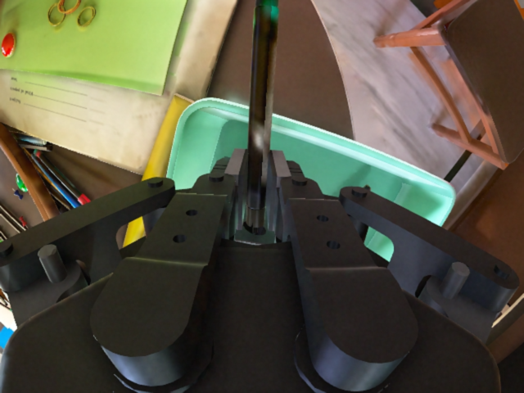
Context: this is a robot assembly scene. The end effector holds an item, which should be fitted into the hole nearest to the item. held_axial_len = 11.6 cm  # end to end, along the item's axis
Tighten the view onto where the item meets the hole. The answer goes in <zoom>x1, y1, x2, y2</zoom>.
<zoom>220, 150, 340, 270</zoom>
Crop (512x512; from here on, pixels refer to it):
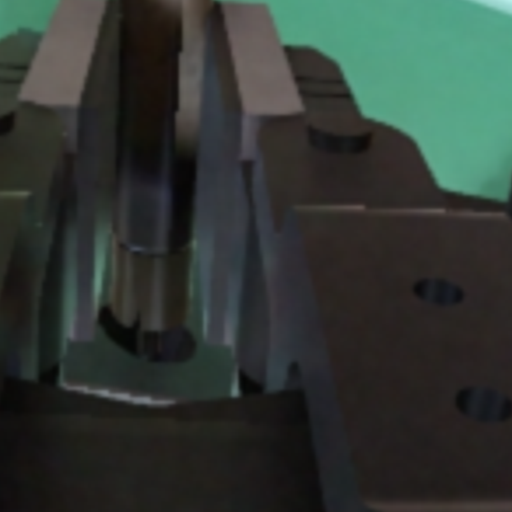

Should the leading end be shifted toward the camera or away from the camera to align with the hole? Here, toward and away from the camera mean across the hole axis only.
away

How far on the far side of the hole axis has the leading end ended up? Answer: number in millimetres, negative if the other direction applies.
-6.8

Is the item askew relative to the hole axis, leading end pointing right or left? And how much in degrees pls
right, 15°

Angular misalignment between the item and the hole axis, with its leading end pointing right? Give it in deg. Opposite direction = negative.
15

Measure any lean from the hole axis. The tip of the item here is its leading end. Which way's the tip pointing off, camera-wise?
Away from the camera.

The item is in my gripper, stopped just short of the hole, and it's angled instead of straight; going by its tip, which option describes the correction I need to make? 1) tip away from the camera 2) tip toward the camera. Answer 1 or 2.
2
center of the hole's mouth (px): (147, 332)
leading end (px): (148, 358)
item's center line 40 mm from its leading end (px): (163, 56)
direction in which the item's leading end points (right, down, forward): [-0.05, 0.88, 0.47]

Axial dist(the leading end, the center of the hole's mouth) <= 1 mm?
yes
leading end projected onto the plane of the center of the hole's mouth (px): (146, 362)
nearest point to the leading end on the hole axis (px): (149, 327)
